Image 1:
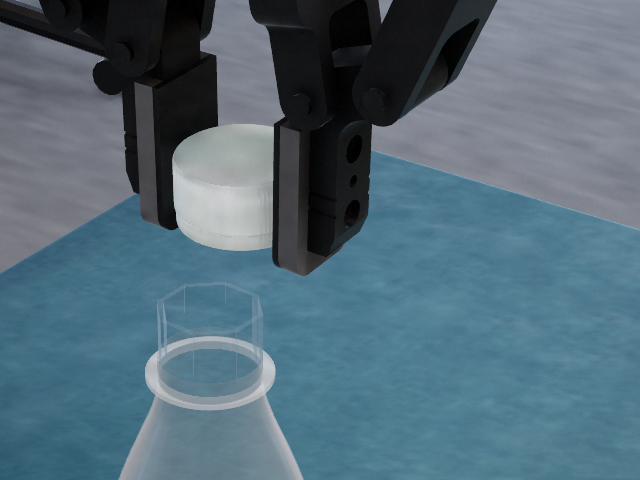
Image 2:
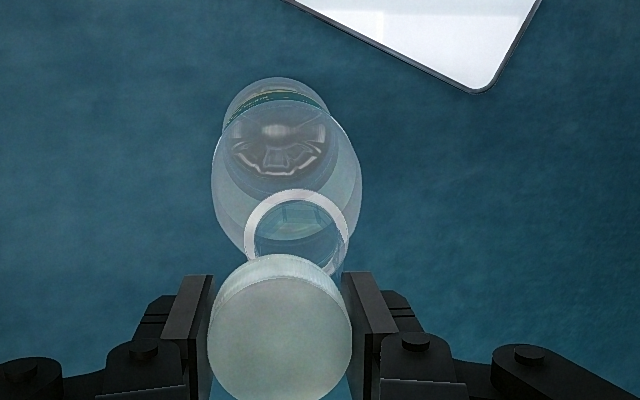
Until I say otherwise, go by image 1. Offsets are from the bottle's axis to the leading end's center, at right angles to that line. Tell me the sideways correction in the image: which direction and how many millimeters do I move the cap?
Left, 8 mm

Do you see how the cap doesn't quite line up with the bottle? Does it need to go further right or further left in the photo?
It needs to go further left.

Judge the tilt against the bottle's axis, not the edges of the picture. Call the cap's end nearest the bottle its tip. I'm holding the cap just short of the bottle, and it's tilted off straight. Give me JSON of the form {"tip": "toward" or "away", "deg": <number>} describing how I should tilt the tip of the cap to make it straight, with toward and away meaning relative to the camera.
{"tip": "toward", "deg": 2}

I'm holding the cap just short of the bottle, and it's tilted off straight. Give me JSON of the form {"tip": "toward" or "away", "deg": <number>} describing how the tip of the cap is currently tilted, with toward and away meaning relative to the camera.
{"tip": "away", "deg": 2}

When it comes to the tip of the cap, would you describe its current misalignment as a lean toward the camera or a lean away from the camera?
Away
